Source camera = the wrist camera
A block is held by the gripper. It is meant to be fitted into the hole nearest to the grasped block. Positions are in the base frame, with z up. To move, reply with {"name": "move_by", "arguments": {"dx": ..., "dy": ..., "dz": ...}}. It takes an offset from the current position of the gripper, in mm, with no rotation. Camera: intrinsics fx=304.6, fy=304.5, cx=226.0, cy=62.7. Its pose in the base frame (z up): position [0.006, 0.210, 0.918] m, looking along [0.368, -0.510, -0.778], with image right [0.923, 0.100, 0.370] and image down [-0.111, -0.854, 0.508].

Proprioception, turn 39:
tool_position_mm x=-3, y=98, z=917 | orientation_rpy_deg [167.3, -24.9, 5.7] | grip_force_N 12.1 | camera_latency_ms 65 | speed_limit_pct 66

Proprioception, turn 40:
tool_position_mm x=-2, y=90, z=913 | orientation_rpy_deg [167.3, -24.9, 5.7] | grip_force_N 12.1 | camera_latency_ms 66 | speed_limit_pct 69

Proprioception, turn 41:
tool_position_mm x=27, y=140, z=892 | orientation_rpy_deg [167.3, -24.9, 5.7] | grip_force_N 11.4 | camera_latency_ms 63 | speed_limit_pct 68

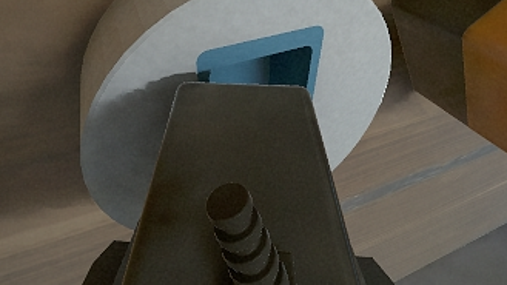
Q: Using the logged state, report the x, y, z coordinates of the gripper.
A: x=27, y=140, z=892

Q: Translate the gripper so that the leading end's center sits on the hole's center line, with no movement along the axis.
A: {"name": "move_by", "arguments": {"dx": 11, "dy": -2, "dz": 0}}

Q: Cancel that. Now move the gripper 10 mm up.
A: {"name": "move_by", "arguments": {"dx": 0, "dy": 0, "dz": 10}}
